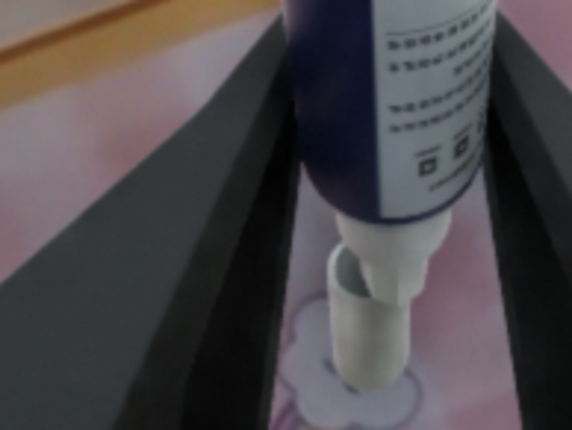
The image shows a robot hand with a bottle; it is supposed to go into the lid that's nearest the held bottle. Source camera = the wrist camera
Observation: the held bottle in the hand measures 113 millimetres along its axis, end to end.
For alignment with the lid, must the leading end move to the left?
yes
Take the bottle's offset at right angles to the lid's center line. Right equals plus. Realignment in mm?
-5.4 mm
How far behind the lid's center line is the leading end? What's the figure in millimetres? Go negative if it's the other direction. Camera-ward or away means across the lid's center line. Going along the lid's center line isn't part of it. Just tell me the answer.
-6.0
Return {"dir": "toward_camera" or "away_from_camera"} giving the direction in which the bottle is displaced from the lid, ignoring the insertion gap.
{"dir": "toward_camera"}
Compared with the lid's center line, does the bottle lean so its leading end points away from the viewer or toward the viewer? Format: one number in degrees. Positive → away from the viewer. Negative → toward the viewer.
18.8
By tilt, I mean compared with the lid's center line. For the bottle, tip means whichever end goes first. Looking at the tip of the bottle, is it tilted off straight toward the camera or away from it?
Away
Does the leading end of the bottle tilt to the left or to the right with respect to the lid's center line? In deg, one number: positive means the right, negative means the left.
0.7
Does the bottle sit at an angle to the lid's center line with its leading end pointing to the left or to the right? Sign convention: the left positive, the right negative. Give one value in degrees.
-0.7
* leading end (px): x=394, y=267
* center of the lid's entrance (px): x=369, y=265
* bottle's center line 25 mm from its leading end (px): x=393, y=194
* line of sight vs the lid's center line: 45.7°
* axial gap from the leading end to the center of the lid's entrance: 5.0 mm
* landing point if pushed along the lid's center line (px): x=395, y=289
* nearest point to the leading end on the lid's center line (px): x=369, y=245
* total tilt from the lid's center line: 18.9°
